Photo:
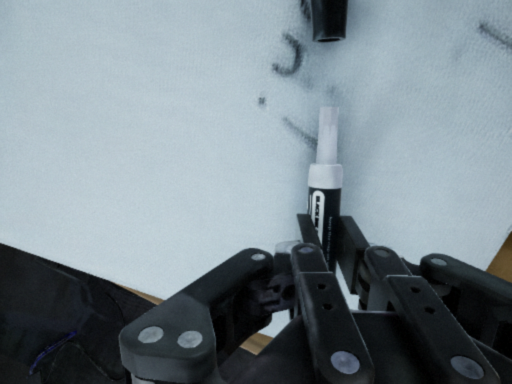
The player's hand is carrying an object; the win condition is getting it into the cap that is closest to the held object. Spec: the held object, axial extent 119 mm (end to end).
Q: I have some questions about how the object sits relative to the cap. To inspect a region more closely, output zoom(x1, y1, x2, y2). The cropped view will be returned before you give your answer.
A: zoom(240, 20, 430, 210)
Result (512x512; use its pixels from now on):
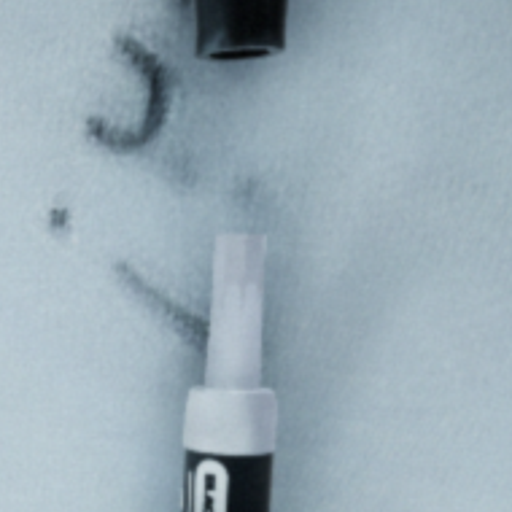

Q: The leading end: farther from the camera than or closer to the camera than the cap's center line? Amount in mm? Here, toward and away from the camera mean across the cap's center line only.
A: Unclear from this view: somewhere between 7.0 mm closer and 7.0 mm farther. A closer look or another angle would help.

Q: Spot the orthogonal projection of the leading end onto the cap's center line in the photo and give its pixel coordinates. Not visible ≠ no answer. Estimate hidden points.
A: (235, 235)

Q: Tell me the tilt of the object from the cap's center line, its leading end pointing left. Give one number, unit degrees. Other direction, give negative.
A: -2

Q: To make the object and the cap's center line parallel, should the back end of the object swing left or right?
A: right

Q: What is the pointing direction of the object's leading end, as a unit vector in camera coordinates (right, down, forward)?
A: [0.02, -0.98, -0.18]

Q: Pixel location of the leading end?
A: (240, 235)

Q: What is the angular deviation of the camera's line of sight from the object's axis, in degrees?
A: 86

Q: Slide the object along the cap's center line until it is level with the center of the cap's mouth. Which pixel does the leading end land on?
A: (245, 51)

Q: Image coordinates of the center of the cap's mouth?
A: (239, 54)

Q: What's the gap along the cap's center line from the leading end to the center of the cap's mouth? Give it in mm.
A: 30.3 mm
